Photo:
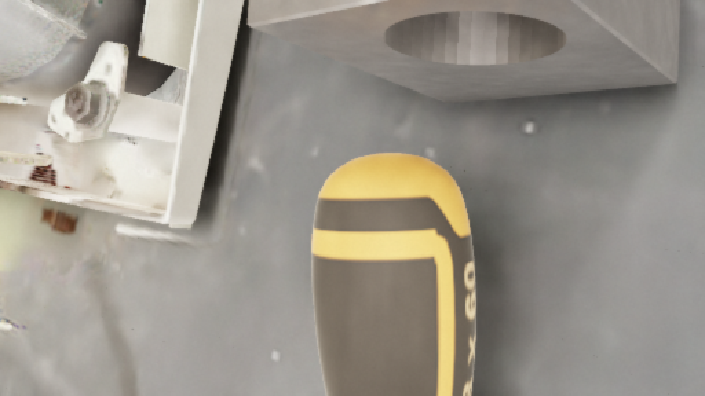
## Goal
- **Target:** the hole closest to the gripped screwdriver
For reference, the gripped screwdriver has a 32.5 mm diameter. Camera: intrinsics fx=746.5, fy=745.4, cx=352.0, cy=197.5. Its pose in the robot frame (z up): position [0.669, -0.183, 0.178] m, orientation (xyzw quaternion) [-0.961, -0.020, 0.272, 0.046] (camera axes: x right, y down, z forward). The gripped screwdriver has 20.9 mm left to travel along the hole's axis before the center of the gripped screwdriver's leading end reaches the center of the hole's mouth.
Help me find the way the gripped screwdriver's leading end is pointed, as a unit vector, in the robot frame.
[-0.01, 0.99, 0.16]
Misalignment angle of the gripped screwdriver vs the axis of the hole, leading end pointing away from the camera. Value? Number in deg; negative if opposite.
-8
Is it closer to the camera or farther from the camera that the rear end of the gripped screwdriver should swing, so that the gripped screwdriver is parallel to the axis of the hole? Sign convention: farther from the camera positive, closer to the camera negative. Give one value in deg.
-8
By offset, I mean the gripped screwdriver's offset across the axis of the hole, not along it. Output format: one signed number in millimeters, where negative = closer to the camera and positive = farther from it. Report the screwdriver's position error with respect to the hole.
7.7
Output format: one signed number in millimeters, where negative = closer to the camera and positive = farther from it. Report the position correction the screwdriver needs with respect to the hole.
-7.7
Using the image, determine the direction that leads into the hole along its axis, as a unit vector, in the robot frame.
[0.00, 1.00, 0.00]
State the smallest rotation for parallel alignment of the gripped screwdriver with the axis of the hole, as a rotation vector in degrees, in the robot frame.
[-9, 0, -1]
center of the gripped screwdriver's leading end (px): (387, 153)
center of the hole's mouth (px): (473, 41)
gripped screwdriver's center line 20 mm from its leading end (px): (390, 253)
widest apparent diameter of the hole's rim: 184 px
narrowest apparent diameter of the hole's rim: 54 px
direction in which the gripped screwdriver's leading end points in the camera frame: [-0.03, -1.00, -0.05]
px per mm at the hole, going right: 5.4
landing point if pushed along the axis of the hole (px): (393, 49)
